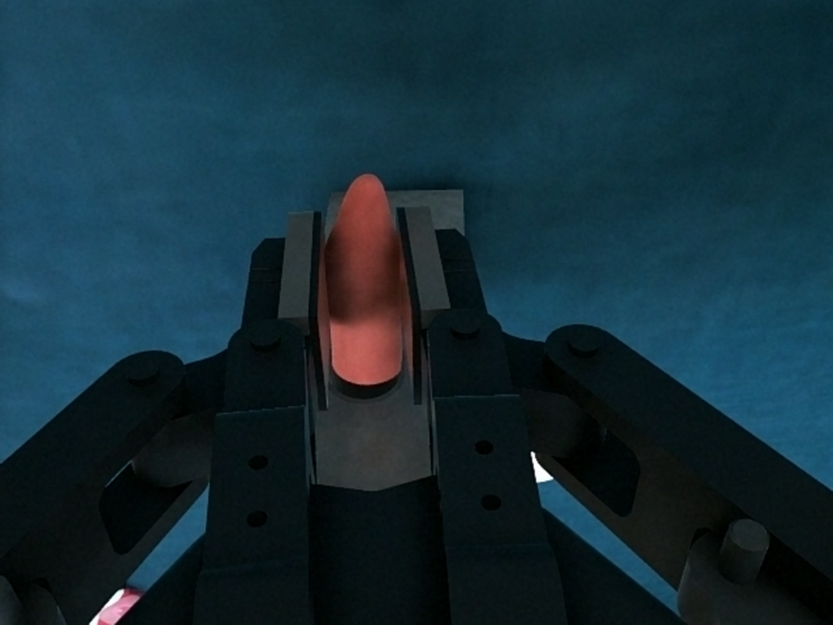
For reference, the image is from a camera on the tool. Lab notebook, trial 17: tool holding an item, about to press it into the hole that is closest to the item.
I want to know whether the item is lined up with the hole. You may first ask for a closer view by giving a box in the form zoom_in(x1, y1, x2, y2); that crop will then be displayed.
zoom_in(130, 120, 600, 590)
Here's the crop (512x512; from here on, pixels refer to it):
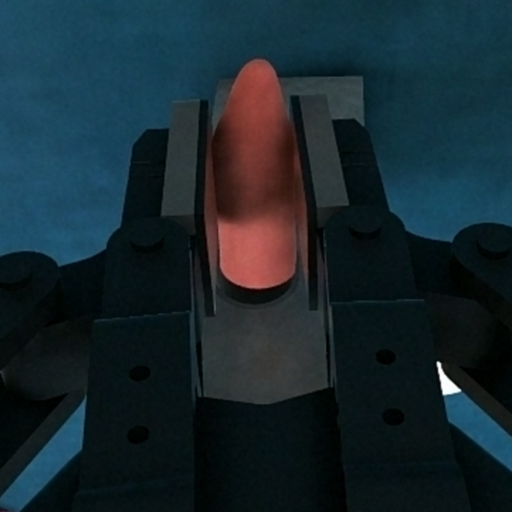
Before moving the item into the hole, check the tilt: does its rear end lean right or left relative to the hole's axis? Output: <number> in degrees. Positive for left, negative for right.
-6
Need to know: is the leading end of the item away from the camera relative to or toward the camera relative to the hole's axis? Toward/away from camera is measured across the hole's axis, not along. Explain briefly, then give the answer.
Leading end at [259, 262], hole at [254, 270]
Gap along the axis ≈ 19.1 mm
Pushed straight in, it lands at [267, 313]
Its miss has a component of 45.3 px toward the camera
Scale that way ≈ 3.7 px/mm
Offset = 45.3 / 3.7 = 12.2 mm
Final answer: Toward
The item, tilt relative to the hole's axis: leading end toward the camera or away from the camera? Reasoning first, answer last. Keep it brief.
If it were straight, the item would be seen about 37° from end-on
It's seen about 49° from end-on
Its rear end leans 49 - 37 = 12° away from the camera, so its leading end points toward the camera
Final answer: Toward
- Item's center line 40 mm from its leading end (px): [252, 91]
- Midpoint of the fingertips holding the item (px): [253, 159]
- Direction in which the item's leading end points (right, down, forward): [-0.01, 0.79, 0.61]
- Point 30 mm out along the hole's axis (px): [239, 183]
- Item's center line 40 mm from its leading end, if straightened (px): [235, 123]
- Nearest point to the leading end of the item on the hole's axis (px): [245, 217]
